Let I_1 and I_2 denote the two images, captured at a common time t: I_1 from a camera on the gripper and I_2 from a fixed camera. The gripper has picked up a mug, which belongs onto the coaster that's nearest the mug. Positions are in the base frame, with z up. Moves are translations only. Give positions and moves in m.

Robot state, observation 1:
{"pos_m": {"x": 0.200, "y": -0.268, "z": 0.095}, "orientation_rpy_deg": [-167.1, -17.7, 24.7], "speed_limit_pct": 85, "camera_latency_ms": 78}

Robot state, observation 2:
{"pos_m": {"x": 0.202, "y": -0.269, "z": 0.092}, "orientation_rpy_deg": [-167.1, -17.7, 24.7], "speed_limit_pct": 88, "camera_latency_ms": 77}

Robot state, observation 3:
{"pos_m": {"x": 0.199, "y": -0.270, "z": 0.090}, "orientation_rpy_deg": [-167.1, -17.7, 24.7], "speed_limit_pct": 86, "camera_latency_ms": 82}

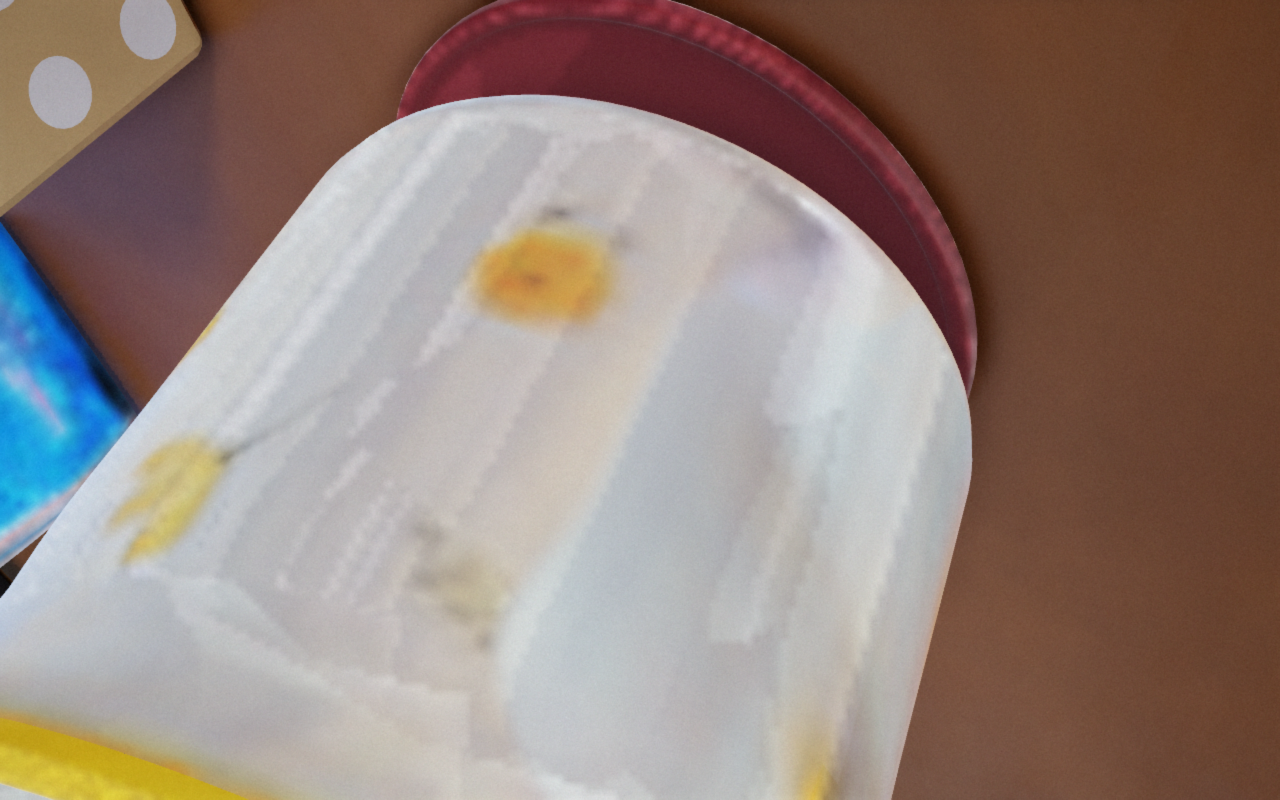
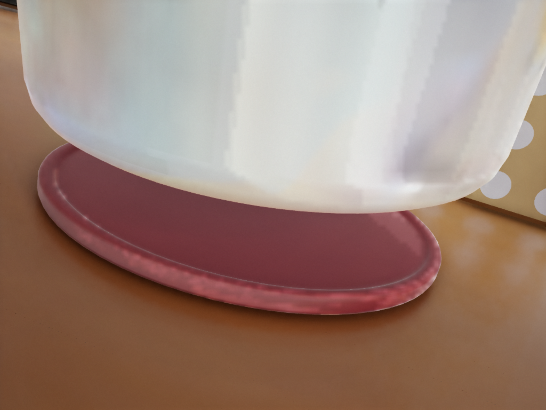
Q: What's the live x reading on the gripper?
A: 0.199 m
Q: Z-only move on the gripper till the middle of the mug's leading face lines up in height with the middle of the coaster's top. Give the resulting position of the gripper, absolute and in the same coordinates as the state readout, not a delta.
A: {"x": 0.199, "y": -0.270, "z": 0.072}
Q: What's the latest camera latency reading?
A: 82 ms
